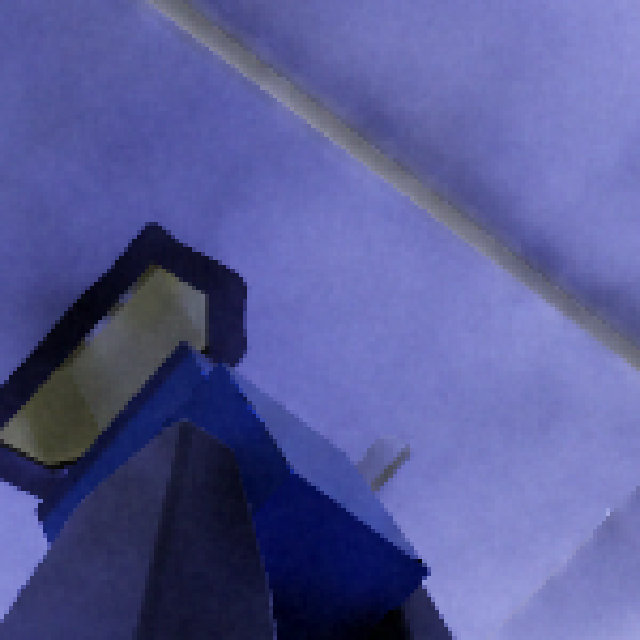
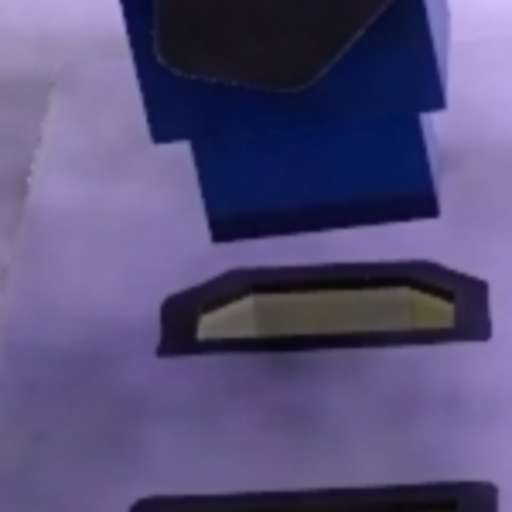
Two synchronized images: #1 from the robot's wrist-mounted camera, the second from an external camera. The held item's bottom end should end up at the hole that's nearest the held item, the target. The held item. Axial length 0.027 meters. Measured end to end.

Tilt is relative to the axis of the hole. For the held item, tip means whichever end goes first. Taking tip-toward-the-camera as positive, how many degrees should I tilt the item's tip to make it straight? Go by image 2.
13.4 degrees

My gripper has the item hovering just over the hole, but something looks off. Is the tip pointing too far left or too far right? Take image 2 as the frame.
Too far right.

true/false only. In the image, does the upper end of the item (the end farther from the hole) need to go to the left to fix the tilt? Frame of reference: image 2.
false

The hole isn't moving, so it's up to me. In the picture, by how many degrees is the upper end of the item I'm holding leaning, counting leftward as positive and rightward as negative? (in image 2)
6.4°

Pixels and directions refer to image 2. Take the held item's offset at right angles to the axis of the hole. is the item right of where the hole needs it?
yes
